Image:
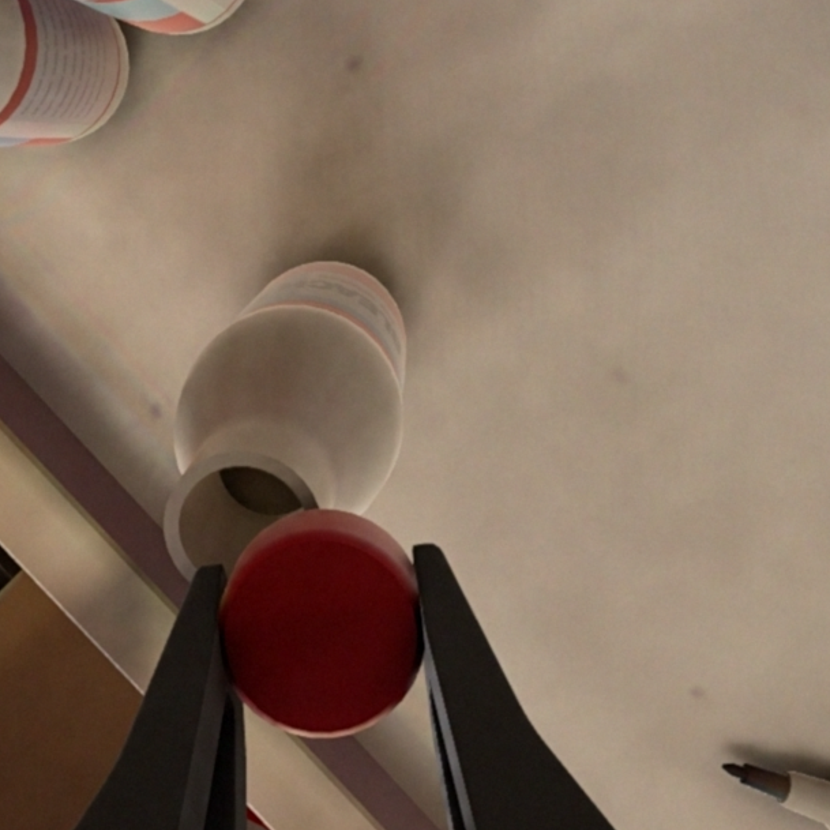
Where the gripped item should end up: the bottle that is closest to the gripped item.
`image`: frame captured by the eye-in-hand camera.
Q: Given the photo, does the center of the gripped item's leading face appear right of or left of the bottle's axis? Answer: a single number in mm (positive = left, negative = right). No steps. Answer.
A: -13

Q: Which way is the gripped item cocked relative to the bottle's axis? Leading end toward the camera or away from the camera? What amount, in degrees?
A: Away, 10 deg

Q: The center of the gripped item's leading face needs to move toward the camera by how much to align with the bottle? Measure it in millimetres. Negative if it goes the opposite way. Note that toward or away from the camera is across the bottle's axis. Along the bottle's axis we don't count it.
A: +5

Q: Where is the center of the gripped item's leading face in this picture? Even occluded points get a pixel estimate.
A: (324, 606)

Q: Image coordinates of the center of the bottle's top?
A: (242, 528)

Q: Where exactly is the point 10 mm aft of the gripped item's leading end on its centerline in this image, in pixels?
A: (321, 626)

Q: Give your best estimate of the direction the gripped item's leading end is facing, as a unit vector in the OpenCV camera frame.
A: [0.04, 0.00, 1.00]

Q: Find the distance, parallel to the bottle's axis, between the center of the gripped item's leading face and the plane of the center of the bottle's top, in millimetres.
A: 4 mm

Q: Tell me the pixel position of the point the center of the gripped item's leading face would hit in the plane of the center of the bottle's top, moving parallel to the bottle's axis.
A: (327, 592)

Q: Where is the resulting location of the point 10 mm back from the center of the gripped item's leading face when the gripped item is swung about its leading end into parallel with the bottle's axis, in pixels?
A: (317, 640)
